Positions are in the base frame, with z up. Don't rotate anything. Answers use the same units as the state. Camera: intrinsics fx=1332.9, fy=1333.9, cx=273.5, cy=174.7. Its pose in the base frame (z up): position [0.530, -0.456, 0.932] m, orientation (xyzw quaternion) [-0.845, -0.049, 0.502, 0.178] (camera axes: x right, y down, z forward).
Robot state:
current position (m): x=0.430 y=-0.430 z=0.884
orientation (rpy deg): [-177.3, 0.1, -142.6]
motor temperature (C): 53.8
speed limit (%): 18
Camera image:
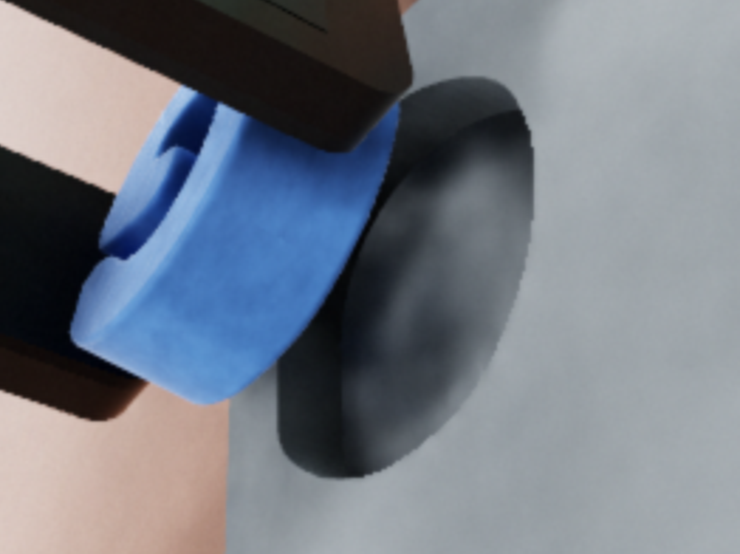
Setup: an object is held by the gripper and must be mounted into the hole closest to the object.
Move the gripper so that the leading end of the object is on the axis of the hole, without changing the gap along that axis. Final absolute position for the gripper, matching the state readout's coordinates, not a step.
x=0.436 y=-0.431 z=0.884
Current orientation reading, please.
[-177.3, 0.1, -142.6]
